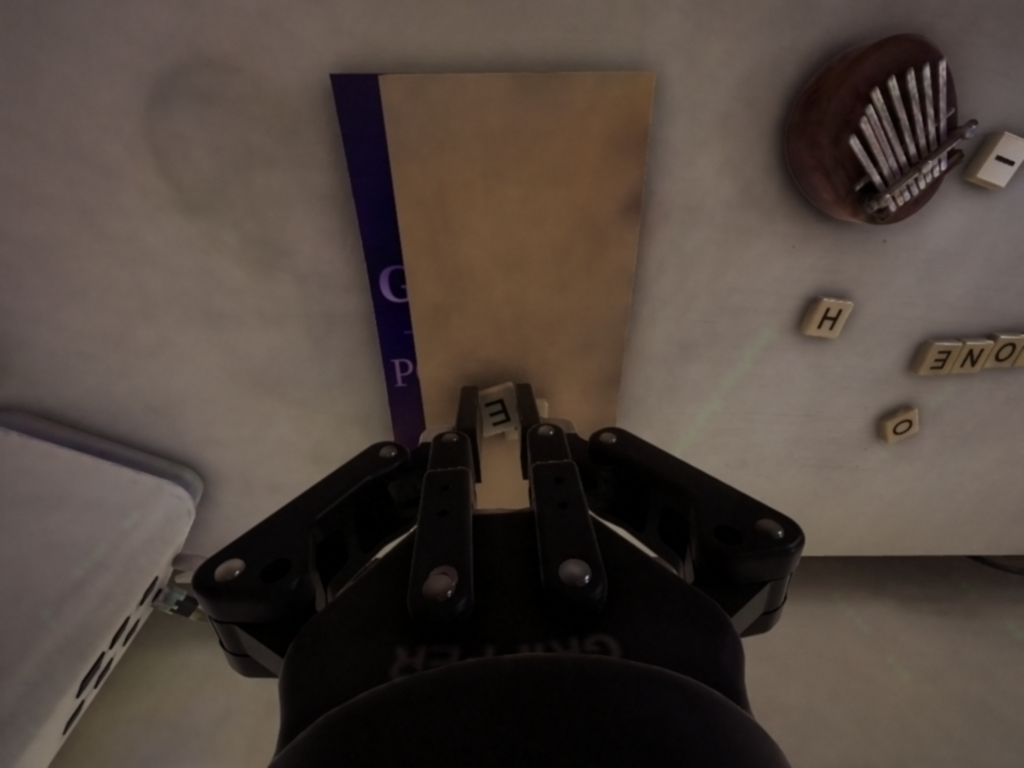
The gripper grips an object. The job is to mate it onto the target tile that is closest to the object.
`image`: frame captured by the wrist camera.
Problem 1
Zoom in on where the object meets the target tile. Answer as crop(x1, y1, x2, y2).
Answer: crop(410, 320, 570, 480)
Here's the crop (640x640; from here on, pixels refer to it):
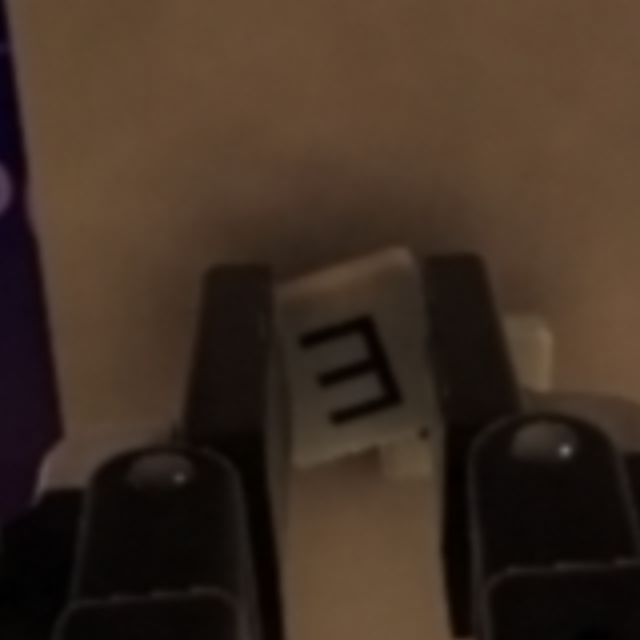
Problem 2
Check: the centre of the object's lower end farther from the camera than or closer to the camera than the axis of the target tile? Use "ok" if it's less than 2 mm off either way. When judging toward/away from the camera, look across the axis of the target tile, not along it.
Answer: Closer
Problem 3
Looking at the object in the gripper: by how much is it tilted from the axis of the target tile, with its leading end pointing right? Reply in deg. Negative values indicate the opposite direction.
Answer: 1
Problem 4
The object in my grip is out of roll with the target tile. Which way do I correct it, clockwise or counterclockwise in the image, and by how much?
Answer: Clockwise, by 17°.
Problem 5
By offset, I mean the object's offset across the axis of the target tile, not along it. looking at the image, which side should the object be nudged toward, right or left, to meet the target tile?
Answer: right
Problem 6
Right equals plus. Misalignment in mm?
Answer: -11.4 mm
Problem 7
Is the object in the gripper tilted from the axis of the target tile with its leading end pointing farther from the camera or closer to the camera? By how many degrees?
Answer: Farther, 6°
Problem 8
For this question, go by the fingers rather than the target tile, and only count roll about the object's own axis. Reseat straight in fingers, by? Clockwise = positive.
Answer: +16°
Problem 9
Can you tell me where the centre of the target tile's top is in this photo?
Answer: (466, 407)
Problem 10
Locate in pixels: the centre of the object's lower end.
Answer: (349, 348)
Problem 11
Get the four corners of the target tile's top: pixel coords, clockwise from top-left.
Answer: (378, 339), (553, 327), (550, 472), (383, 484)
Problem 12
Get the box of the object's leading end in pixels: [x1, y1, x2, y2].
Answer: [232, 241, 462, 451]
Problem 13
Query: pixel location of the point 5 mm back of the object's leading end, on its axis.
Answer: (351, 369)
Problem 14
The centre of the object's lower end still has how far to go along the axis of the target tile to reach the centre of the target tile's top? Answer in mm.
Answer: 5.0 mm
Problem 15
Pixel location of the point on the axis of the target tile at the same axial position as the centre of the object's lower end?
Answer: (472, 432)
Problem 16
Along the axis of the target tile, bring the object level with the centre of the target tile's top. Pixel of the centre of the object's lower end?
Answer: (346, 325)
